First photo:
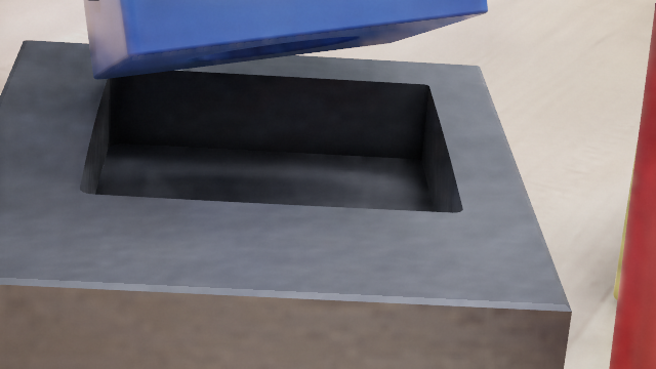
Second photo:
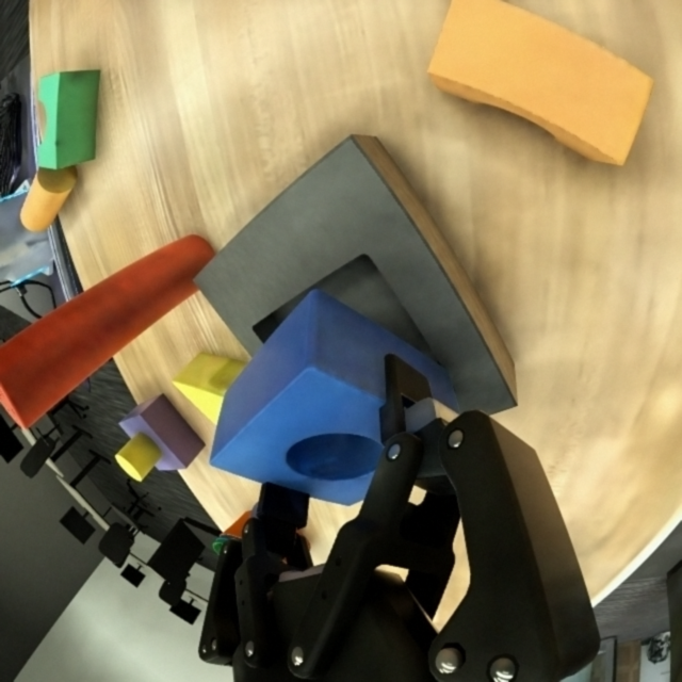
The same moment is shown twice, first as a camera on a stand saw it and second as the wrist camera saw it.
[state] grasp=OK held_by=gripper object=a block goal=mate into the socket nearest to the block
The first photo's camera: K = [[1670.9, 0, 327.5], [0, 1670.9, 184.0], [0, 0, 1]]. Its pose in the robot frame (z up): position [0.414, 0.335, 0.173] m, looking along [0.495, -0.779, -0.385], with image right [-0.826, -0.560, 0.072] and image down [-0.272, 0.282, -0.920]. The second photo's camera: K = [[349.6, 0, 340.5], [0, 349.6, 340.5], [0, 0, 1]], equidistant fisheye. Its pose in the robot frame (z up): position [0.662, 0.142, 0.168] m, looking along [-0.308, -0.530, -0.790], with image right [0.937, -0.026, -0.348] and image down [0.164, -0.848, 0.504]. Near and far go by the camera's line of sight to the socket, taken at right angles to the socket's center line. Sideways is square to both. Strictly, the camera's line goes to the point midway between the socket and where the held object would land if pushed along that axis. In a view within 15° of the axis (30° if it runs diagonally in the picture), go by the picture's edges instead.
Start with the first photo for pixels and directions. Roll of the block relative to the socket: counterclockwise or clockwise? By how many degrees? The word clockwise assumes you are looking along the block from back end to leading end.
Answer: counterclockwise, 12.1°
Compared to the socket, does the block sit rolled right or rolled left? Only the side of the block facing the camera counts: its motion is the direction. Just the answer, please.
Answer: right
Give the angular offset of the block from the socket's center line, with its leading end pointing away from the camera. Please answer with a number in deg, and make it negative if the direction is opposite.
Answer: -21.3
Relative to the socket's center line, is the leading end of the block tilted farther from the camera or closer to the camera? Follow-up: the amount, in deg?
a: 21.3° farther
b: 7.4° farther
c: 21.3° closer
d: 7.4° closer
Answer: c
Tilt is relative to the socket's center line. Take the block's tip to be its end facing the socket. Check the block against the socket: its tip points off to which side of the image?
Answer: Right
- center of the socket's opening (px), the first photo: [271, 133]
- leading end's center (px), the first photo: [276, 49]
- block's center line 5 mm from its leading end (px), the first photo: [273, 26]
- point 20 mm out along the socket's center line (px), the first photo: [276, 49]
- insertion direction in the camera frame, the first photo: [-0.07, 0.92, 0.39]
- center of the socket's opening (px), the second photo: [348, 359]
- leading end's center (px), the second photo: [334, 385]
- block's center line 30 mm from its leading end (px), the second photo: [335, 442]
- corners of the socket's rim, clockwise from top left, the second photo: [250, 327], [366, 250], [459, 394], [336, 433]
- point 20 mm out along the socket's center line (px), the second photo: [333, 384]
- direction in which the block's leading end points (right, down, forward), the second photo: [-0.03, -0.67, 0.74]
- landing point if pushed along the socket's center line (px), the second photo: [349, 360]
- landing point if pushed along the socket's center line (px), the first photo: [271, 132]
